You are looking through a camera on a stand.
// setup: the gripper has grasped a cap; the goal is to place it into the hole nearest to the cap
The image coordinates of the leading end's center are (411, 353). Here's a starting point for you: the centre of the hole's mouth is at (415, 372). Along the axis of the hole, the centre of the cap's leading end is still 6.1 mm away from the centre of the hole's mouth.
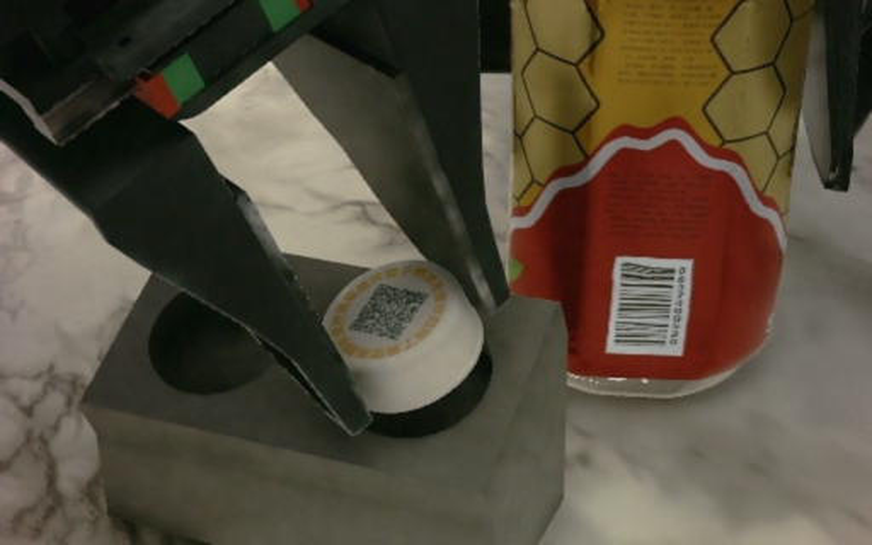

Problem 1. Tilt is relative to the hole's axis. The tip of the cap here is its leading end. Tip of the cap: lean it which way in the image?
Left
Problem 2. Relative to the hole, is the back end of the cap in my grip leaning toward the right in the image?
No
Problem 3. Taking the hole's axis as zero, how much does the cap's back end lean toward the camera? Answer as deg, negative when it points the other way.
-9
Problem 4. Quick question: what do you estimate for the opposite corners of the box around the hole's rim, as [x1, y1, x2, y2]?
[340, 309, 491, 438]
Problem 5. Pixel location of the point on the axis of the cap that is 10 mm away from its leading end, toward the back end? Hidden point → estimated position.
(393, 320)
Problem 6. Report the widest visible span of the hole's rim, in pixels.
155 px
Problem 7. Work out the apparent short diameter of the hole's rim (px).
124 px
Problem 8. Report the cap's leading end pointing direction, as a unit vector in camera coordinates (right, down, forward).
[0.34, 0.68, 0.66]
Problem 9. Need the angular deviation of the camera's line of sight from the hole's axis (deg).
37°
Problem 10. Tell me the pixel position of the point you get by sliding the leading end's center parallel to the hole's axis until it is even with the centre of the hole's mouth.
(417, 370)
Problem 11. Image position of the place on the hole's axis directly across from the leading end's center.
(409, 355)
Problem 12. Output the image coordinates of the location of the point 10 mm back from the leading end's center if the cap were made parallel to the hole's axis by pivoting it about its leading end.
(400, 323)
